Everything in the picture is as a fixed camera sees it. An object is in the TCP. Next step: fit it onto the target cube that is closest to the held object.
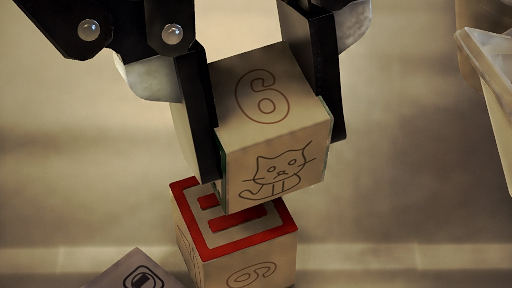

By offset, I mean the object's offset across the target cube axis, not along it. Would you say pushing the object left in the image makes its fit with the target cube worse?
No
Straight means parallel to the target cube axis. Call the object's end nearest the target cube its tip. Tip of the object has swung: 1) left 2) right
1
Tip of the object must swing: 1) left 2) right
2
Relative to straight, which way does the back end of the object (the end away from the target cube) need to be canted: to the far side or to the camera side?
Far side
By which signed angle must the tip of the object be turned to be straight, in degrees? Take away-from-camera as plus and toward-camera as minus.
-4°
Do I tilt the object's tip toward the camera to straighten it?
Yes.
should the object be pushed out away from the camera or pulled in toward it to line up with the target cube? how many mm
pulled in toward the camera, 9.9 mm
